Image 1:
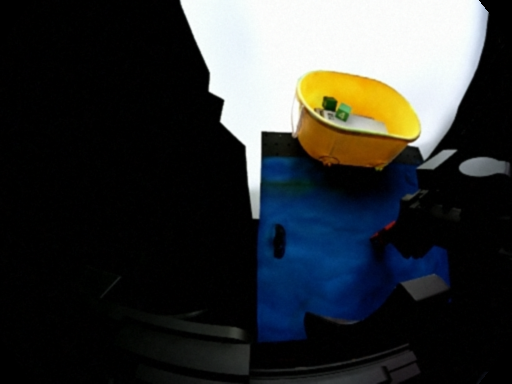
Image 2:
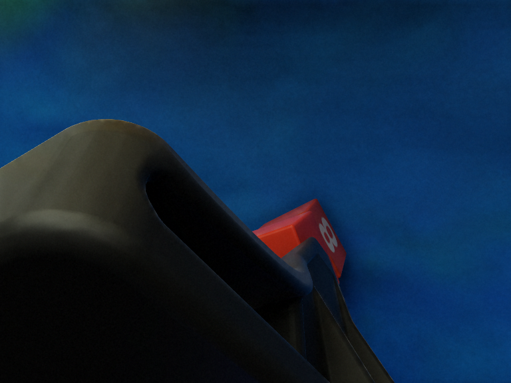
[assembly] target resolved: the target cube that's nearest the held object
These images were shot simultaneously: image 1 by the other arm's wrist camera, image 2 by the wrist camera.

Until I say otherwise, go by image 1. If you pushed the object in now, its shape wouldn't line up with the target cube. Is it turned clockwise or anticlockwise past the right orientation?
It's turned clockwise past it.

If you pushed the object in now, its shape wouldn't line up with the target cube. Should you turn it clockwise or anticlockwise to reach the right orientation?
Turn it anticlockwise.

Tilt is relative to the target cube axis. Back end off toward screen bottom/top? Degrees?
Toward screen top, 4.1°

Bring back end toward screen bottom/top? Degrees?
Toward screen bottom, 4.1°

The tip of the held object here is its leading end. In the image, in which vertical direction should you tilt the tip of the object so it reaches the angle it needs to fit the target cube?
Up

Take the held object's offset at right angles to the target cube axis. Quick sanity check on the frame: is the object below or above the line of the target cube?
Above

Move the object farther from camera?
No

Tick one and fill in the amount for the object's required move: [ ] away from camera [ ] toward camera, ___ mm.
Toward camera, 1.6 mm

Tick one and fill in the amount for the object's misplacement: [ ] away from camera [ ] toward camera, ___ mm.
Away from camera, 1.6 mm
